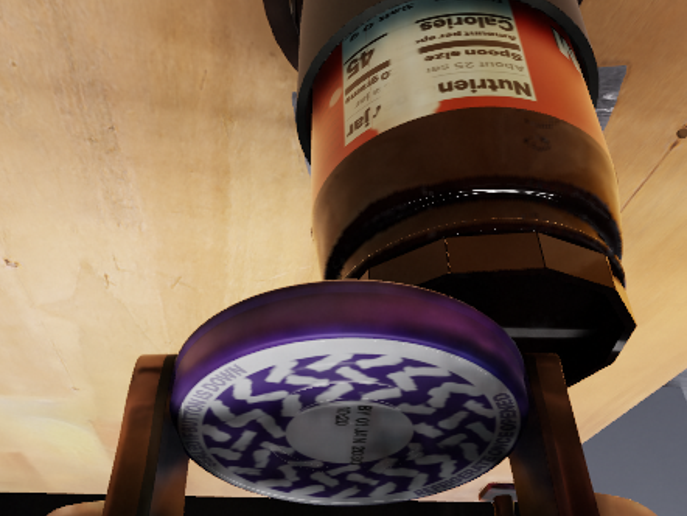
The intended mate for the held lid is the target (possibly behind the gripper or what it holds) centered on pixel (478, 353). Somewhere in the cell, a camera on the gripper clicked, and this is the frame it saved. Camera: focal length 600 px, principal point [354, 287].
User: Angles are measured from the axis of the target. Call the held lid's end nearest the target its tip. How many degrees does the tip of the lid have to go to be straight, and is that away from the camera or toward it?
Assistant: 8°, toward the camera
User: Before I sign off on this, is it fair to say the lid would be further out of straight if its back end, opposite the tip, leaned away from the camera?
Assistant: No
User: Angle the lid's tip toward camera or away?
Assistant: toward
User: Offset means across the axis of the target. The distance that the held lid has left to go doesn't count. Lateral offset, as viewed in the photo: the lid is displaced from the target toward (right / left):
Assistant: Left
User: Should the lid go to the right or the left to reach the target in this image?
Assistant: The right
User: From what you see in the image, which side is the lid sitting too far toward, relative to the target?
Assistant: The left
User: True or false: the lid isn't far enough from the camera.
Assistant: True
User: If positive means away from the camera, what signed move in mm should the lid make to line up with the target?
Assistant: +4.1 mm
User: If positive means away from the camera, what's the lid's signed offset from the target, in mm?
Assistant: -4.1 mm
